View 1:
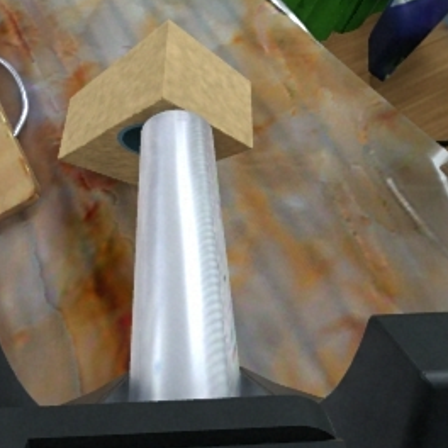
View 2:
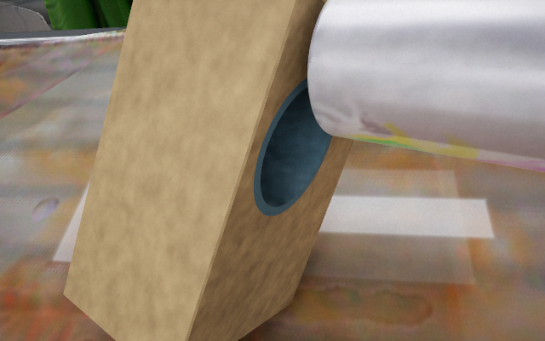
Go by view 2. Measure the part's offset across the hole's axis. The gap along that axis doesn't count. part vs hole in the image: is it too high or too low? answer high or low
high
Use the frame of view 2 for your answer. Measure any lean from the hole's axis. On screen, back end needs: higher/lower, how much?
Lower, 11.5°
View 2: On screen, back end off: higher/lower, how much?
Higher, 11.5°
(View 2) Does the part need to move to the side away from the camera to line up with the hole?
Yes
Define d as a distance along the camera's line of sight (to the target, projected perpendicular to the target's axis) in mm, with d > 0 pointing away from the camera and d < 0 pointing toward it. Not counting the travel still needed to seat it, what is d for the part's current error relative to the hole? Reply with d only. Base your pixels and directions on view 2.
-7.6
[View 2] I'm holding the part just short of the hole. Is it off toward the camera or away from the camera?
It's off toward the camera.
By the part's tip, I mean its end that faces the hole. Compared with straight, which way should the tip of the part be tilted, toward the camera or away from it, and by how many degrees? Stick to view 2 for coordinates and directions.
Toward the camera, 5.8°
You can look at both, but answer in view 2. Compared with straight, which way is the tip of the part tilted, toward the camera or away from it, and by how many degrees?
Away from the camera, 5.8°
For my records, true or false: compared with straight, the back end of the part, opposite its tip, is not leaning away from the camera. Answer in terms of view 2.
True
